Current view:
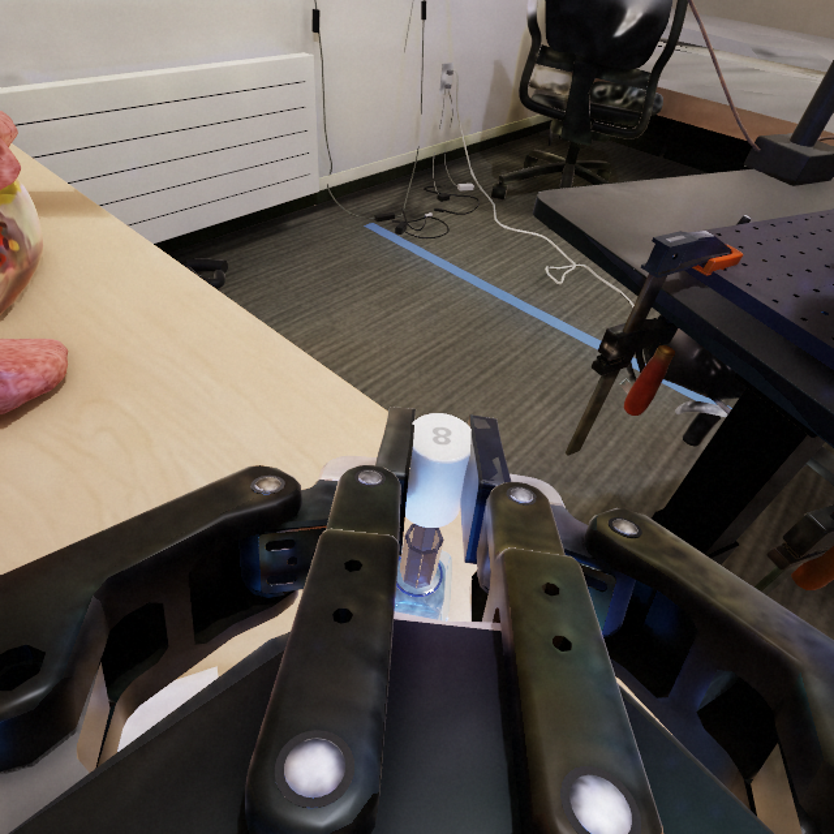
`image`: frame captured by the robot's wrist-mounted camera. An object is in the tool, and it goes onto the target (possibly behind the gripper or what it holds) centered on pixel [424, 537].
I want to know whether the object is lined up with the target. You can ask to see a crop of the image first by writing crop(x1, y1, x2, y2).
crop(310, 390, 610, 690)
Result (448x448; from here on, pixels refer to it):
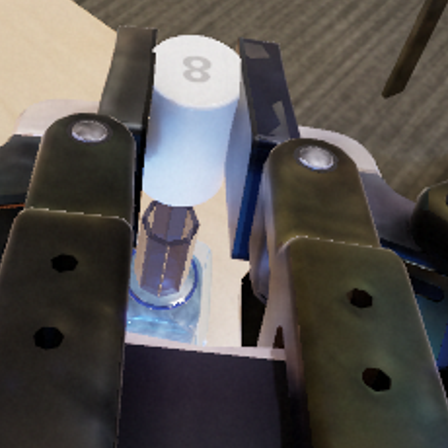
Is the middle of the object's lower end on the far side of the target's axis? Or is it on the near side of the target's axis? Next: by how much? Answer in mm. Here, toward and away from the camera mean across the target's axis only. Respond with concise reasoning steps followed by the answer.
Bottom at (178, 167), target at (170, 220)
Gap along the axis ≈ 33.4 mm
Pushed straight on, it lands at (162, 256)
Its miss has a component of 36.1 px to the near side
Scale that way ≈ 3.9 px/mm
Offset = 36.1 / 3.9 = 9.3 mm
Final answer: 9.3 mm to the near side
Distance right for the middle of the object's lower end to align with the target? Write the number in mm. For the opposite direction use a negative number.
+0.4
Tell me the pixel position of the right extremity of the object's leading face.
(224, 176)
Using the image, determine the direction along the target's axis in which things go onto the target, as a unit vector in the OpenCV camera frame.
[-0.09, 0.70, 0.70]
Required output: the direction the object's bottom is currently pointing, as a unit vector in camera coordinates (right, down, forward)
[-0.10, 0.71, 0.70]
